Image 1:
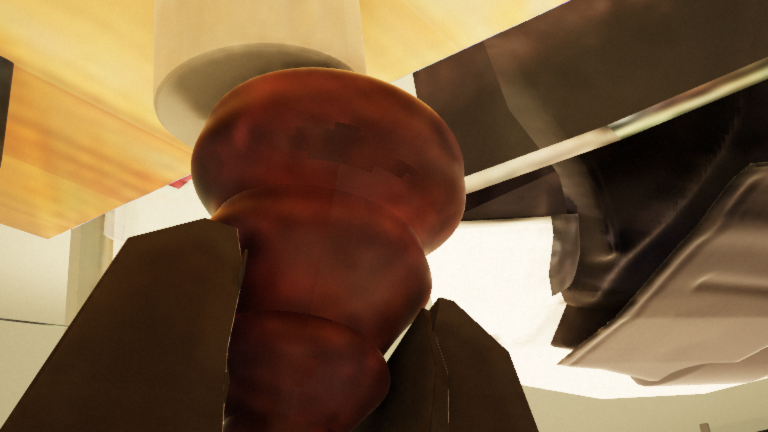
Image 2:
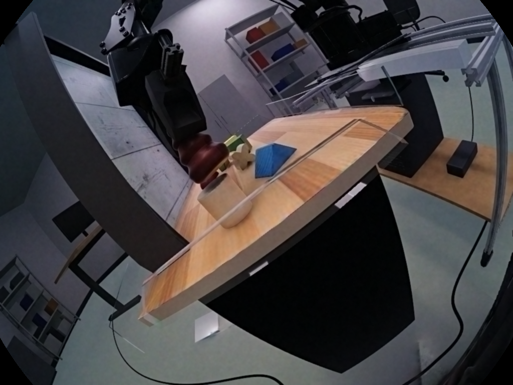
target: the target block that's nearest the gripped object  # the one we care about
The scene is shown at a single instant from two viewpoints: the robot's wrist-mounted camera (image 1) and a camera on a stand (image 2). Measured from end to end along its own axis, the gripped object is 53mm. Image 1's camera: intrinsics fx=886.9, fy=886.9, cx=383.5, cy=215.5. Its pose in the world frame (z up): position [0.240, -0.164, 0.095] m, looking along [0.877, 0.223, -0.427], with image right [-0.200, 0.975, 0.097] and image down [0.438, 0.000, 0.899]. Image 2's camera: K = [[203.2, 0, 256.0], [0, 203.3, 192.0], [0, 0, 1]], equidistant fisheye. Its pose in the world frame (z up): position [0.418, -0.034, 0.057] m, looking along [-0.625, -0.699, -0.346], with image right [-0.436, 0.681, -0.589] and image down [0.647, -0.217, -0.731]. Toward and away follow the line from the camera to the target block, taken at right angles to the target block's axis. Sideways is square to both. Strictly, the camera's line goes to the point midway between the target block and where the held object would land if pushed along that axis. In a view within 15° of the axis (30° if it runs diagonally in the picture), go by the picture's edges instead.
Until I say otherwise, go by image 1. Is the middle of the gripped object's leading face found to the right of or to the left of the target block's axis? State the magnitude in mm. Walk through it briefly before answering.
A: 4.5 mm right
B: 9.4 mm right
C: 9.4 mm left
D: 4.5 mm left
Leading end at (337, 138), target block at (263, 111)
Gap along the axis ≈ 7.3 mm
Pushed straight on, it lands at (333, 89)
Its miss has a component of 71.6 px to the right
Scale that way ≈ 7.62 px/mm
Offset = 71.6 / 7.62 = 9.4 mm
=> B

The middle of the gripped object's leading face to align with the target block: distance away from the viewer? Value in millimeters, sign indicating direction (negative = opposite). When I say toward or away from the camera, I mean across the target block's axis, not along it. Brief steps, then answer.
Image 1: leading end at (337, 138), target block at (263, 111)
Image 2: leading end at (215, 169), target block at (211, 185)
Let g be the gap along the axis, d the offset away from image 1's camera, and s the offset to the right in image 1
s ≈ 9.4 mm
In image 1 it looks 3.7 mm out along the axis: 0.84 g + 0.54 d - 0.02 s = 3.7
In image 2 it looks 6.4 mm out along the axis: 0.98 g - 0.12 d - 0.14 s = 6.4
Solving: g = 7.4 mm, d = -4.2 mm
=> 4.2

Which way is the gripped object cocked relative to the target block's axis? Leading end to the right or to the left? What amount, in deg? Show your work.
Leading end at (337, 138)
30 mm back along its center line: (296, 358)
If it were straight, that would be at (358, 368)
The difference has a component of 60.8 px to the left
At about 9.08 px/mm, that's 60.8 / 9.08 = 6.7 mm
Its back end leans asin(6.7 / 30) = 13° that way, so its leading end points to the right
=> 13° right

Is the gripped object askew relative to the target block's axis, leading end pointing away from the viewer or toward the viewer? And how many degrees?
6° away
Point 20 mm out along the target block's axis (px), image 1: (269, 248)
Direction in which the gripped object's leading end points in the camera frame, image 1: [0.12, -0.85, 0.52]
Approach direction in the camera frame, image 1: [-0.10, -0.90, 0.43]
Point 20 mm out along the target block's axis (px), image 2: (193, 164)
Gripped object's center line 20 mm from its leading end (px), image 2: (195, 149)
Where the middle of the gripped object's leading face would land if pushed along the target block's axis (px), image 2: (222, 177)
